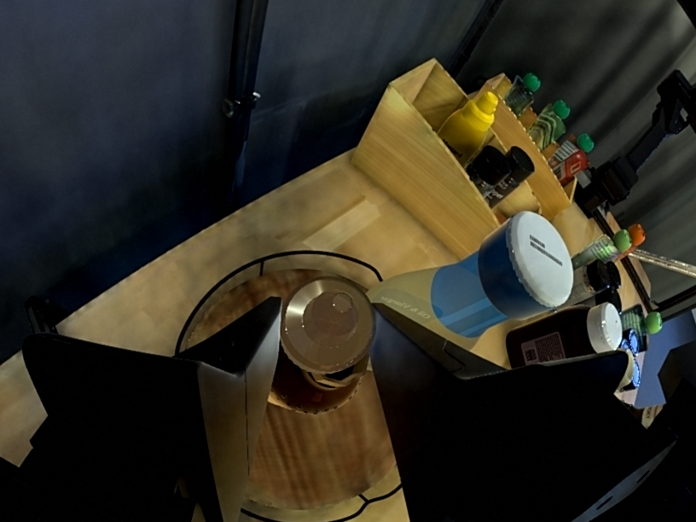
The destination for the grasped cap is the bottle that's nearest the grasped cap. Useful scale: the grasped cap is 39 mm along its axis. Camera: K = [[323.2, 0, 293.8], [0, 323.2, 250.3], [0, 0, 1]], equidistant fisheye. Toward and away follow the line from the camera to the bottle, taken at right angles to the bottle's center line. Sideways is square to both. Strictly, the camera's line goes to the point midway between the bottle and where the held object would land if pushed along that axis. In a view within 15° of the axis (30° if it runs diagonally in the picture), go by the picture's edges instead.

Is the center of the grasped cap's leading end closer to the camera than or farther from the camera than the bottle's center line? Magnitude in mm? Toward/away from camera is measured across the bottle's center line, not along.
8.8 mm closer
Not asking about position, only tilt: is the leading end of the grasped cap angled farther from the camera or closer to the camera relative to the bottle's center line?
farther
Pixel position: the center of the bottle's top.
(342, 355)
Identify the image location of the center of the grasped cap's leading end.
(322, 330)
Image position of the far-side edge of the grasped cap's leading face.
(360, 311)
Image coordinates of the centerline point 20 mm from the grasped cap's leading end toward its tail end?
(331, 319)
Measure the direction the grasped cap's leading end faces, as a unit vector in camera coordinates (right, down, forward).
[-0.03, 0.41, 0.91]
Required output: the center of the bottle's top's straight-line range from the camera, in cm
13.4 cm
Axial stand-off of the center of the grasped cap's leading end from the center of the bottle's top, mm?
18.0 mm
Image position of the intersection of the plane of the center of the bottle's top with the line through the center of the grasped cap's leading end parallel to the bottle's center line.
(310, 339)
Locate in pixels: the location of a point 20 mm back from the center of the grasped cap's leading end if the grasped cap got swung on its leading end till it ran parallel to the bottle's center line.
(341, 317)
